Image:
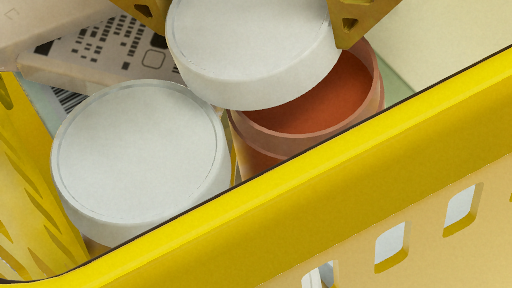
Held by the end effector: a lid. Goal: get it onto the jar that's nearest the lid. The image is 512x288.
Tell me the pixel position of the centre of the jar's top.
(301, 74)

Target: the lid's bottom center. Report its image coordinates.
(261, 41)

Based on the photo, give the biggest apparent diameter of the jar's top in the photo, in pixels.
155 px

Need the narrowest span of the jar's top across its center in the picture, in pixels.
123 px

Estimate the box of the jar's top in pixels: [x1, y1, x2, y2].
[224, 14, 378, 137]

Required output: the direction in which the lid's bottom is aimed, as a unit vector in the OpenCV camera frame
[0.24, 0.58, 0.78]

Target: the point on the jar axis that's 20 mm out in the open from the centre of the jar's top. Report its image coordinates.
(295, 34)

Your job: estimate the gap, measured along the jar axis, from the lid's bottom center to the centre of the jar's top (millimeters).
8 mm

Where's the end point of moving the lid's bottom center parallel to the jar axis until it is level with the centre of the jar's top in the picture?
(263, 56)

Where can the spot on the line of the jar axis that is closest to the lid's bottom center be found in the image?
(298, 59)

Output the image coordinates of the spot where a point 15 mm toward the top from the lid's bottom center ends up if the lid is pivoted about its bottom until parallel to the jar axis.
(255, 11)

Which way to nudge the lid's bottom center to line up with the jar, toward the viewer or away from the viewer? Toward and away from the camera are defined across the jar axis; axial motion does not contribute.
toward

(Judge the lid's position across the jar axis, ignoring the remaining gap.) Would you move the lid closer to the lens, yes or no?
Yes

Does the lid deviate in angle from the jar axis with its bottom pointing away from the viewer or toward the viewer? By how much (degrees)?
toward, 3°

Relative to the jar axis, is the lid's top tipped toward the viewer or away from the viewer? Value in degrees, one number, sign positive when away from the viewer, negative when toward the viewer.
3

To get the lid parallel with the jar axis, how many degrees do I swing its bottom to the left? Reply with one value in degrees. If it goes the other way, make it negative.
7
